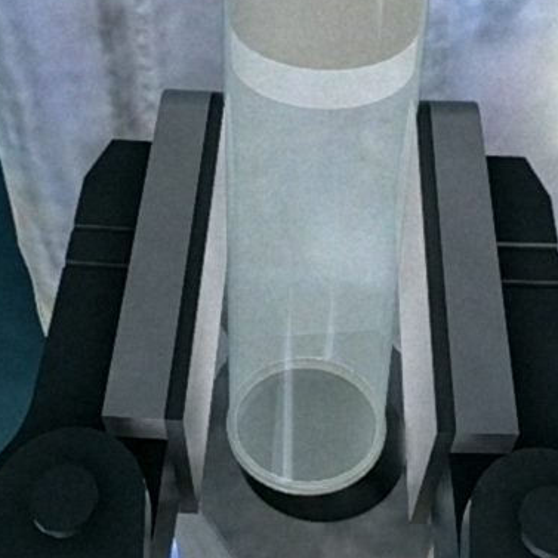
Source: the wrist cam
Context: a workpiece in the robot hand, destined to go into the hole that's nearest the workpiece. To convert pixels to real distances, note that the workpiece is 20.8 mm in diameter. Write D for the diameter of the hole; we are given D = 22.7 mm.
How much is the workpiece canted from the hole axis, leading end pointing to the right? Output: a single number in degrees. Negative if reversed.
-1
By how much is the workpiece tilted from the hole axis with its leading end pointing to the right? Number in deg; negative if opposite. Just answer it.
-1
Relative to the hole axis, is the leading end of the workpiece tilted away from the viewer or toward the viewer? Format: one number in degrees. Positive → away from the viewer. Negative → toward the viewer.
-4
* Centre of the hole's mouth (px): (321, 441)
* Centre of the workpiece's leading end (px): (306, 425)
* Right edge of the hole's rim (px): (407, 443)
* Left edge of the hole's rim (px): (235, 438)
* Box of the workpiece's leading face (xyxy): [227, 363, 385, 495]
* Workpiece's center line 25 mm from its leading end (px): (312, 288)
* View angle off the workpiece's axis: 38 degrees
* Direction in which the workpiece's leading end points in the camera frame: [-0.03, 0.83, 0.55]
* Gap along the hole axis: 3 mm
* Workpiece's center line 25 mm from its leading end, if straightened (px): (307, 299)
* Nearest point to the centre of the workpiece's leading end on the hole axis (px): (321, 426)
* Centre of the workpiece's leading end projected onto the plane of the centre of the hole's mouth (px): (306, 440)
